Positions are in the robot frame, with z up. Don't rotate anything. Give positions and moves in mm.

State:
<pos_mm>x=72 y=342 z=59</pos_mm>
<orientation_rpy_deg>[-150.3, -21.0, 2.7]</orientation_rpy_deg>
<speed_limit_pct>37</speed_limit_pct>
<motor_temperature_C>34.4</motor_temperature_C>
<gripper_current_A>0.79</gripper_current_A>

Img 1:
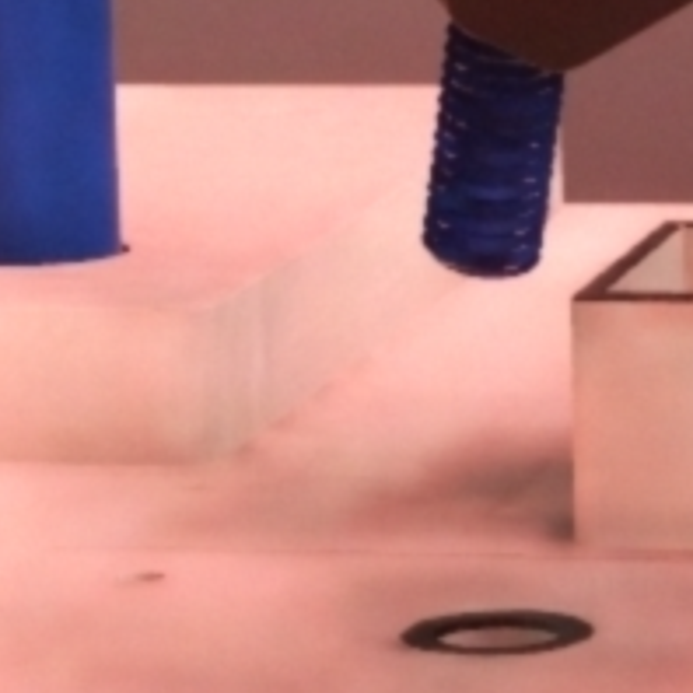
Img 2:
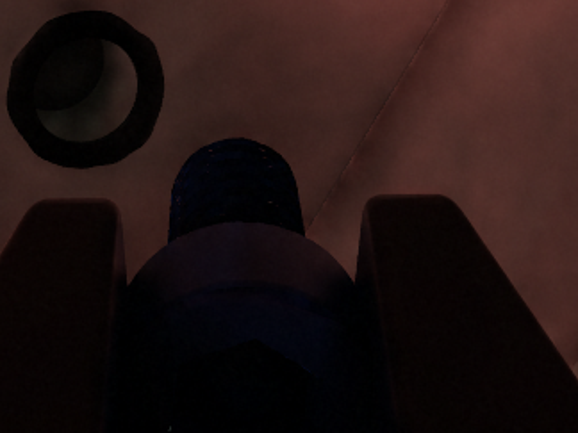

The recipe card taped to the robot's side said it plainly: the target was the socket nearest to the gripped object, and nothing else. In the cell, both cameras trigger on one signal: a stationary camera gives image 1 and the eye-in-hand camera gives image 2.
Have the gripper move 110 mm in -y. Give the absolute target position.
x=72 y=232 z=59
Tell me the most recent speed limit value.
37%
